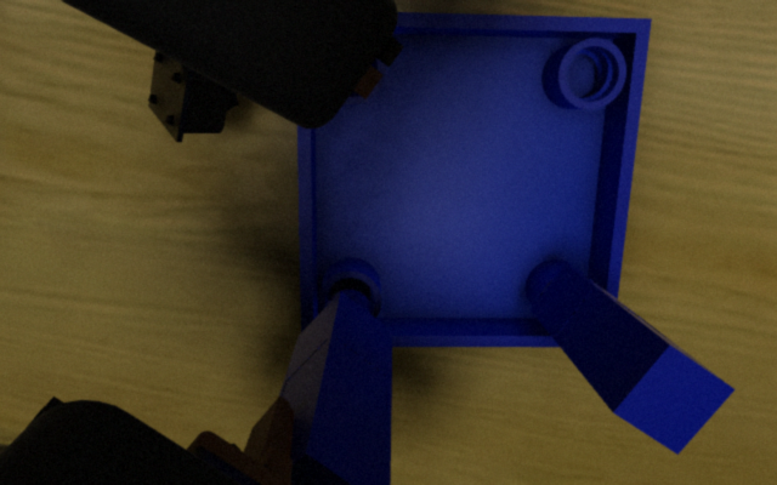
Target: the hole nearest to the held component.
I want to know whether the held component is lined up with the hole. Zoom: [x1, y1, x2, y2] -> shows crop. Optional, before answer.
[250, 250, 430, 430]
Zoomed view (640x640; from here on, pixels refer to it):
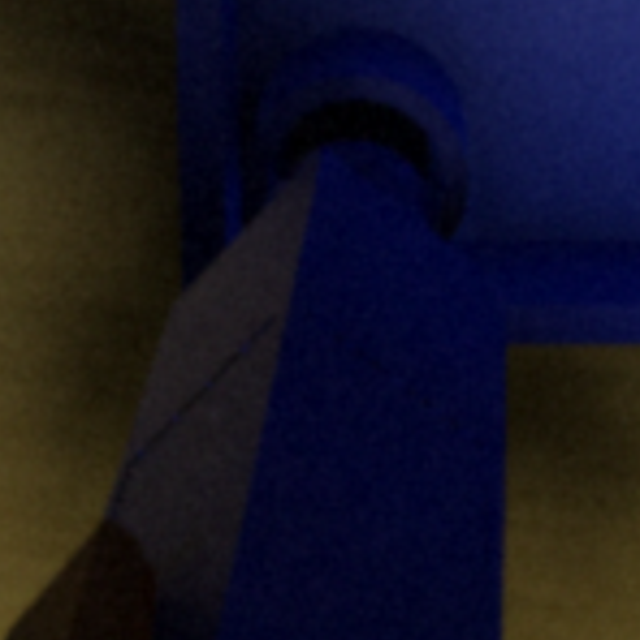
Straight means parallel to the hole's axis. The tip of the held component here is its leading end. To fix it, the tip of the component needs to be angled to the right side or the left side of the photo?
It needs to be angled to the left side.
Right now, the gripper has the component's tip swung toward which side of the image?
Right
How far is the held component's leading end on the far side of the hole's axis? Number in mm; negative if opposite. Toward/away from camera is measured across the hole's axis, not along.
-0.2
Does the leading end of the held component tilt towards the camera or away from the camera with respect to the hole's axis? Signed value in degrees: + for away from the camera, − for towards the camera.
-7.2
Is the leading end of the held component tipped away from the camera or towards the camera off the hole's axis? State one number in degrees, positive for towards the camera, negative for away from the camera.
7.2
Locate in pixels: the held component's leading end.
(355, 205)
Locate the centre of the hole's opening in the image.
(356, 182)
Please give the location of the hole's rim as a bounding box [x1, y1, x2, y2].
[267, 98, 444, 264]
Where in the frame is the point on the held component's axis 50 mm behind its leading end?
(319, 411)
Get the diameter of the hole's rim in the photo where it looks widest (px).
177 px
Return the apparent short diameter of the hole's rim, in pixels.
163 px
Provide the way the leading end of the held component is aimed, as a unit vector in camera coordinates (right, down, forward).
[0.01, -0.35, 0.94]
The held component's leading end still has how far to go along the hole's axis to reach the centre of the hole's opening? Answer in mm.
10.0 mm
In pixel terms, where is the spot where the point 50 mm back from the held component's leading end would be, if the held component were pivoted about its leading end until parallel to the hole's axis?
(342, 362)
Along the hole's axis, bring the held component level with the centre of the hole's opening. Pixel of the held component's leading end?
(357, 181)
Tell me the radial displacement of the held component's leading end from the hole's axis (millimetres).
0.3 mm
